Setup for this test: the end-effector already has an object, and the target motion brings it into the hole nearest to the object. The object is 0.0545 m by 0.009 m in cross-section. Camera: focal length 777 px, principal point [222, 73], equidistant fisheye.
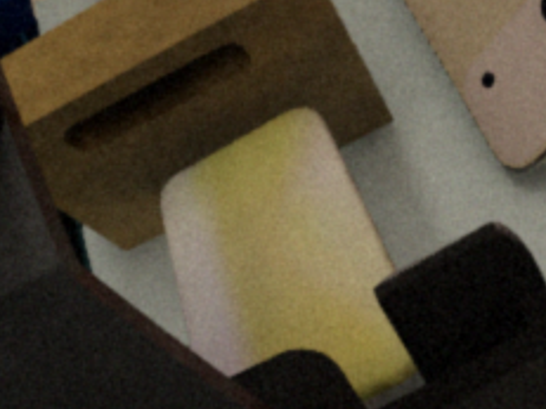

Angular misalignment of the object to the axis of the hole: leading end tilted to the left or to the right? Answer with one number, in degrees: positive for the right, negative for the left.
0.7
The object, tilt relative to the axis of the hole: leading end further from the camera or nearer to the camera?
Further
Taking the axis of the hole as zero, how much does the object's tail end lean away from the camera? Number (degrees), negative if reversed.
-12.4
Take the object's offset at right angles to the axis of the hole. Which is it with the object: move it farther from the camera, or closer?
Move it closer to the camera, 17.6 mm.
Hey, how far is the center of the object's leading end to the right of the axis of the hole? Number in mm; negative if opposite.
18.5
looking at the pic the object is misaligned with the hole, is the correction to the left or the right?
to the left
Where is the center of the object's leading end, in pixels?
[236, 147]
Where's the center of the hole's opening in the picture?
[155, 99]
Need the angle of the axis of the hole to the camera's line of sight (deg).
51.1°
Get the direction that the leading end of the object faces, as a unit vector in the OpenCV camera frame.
[-0.21, -0.58, 0.79]
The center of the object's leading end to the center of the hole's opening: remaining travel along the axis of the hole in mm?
12.1 mm
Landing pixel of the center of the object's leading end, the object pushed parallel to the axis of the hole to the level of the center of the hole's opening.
[225, 116]
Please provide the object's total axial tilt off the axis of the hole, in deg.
12.5°
